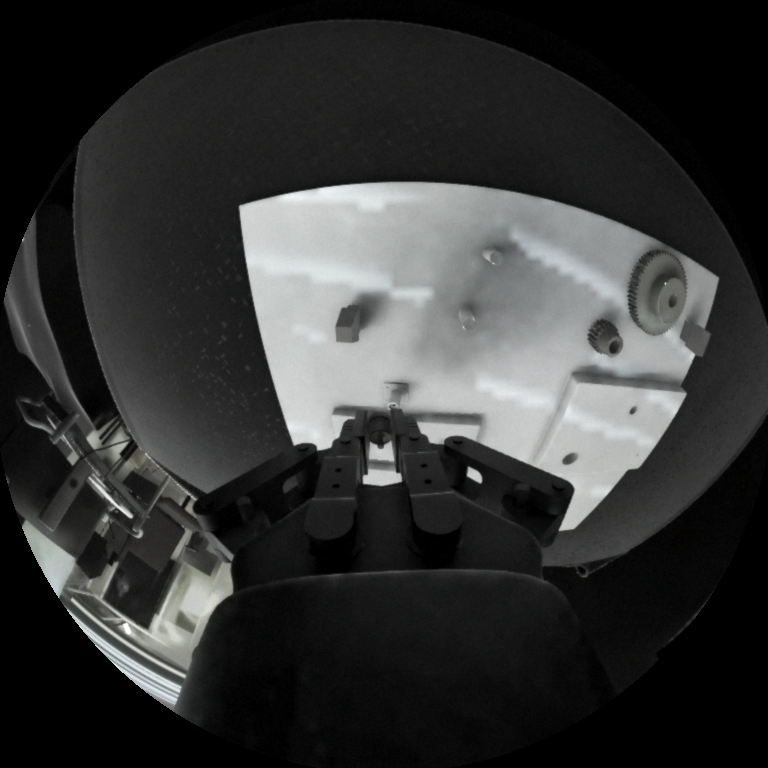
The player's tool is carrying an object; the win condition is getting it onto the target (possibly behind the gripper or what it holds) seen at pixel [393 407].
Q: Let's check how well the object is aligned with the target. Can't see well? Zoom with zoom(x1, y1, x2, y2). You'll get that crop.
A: zoom(330, 370, 430, 470)
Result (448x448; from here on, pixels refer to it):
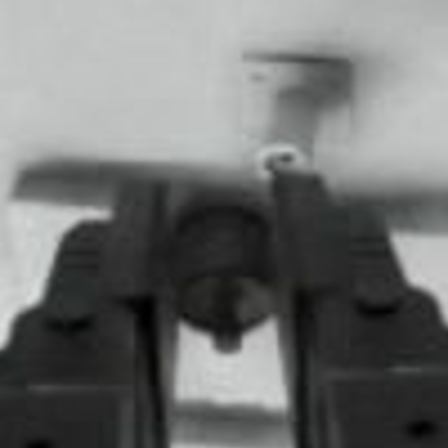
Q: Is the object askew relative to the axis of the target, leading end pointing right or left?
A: Left
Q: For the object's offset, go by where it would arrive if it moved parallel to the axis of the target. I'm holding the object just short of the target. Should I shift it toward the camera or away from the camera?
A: I should shift it away from the camera.
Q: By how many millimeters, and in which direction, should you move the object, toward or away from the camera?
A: 4 mm away from the camera
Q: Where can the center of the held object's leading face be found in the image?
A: [222, 225]
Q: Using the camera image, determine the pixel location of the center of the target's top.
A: [284, 166]
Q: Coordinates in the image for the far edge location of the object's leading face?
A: [215, 263]
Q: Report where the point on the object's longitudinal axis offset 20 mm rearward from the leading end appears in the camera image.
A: [226, 334]
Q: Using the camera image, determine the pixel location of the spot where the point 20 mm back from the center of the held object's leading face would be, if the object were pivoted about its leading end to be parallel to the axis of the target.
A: [198, 332]
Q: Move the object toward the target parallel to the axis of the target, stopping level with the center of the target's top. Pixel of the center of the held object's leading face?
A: [242, 135]
